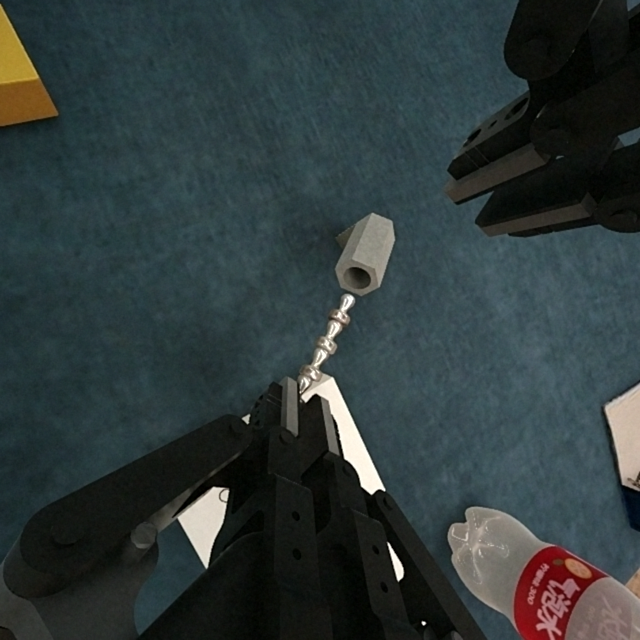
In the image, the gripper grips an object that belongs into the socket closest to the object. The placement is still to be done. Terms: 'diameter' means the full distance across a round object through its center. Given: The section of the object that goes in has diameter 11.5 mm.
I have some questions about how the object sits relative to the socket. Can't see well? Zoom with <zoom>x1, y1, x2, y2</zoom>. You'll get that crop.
<zoom>290, 240, 420, 370</zoom>
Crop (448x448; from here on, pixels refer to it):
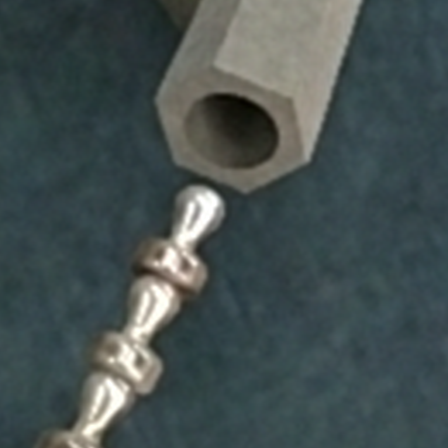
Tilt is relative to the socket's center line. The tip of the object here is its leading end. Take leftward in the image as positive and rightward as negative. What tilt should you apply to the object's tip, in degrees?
5°
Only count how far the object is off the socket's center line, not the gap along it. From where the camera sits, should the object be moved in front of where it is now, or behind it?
in front
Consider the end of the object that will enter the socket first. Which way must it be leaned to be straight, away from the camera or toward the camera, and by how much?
Away from the camera, 20°
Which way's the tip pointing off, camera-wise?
Toward the camera.
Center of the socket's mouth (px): (230, 132)
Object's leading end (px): (206, 194)
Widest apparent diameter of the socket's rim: 98 px
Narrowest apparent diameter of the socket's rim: 74 px
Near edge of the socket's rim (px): (245, 96)
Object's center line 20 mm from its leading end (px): (150, 305)
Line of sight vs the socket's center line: 43°
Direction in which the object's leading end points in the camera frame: [0.44, -0.84, 0.30]
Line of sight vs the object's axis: 66°
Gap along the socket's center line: 9.3 mm
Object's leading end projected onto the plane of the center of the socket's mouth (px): (221, 155)
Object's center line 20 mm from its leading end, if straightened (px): (169, 288)
